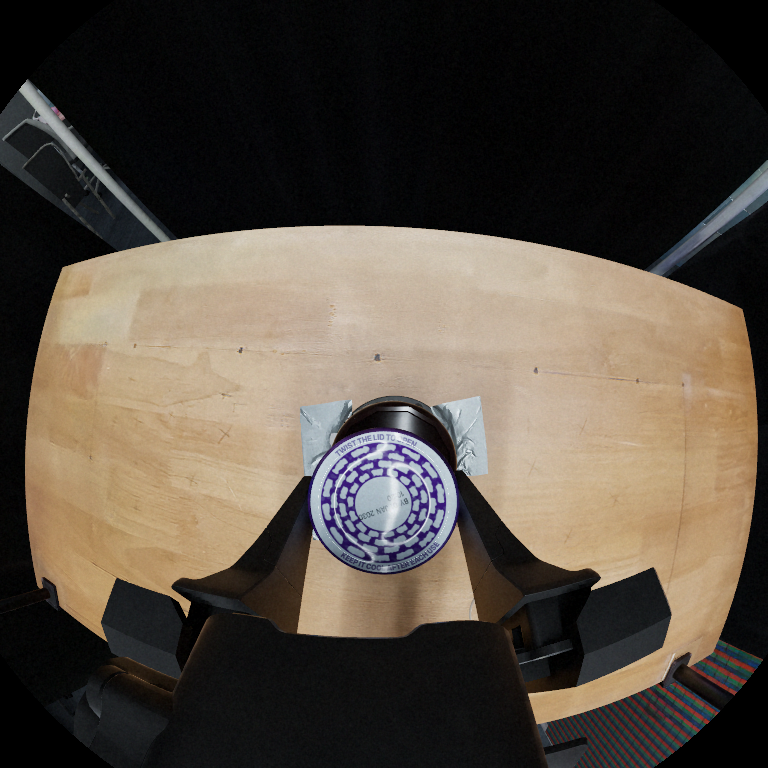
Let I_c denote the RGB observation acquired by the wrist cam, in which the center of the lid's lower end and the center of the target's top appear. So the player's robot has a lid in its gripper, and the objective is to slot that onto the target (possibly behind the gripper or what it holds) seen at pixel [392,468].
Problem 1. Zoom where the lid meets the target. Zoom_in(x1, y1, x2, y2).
zoom_in(210, 330, 530, 650)
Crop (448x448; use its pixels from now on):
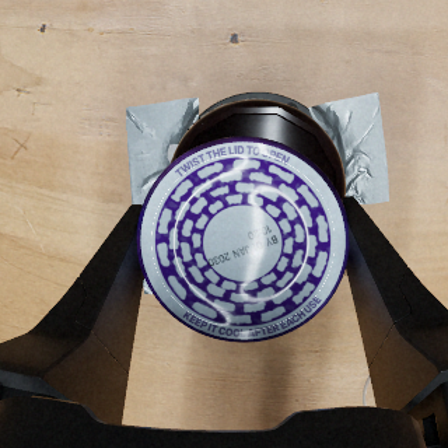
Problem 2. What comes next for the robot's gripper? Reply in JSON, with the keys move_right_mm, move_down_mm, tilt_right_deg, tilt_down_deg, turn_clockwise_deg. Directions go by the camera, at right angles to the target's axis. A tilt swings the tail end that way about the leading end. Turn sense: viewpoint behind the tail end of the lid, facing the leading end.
{"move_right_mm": 3.7, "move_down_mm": -14.1, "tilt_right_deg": 0, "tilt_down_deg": 1, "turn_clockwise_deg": 0}
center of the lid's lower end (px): (243, 239)
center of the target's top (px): (255, 194)
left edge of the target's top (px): (167, 192)
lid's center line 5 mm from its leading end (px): (242, 242)
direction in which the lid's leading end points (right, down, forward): [0.03, 0.19, 0.98]
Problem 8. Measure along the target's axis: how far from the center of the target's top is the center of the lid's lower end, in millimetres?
Can't tell exactly from nearly end-on: about 3 to 19 mm. A look from the side would settle it.
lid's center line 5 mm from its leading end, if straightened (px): (242, 242)
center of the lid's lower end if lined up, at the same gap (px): (255, 196)
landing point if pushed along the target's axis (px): (244, 235)
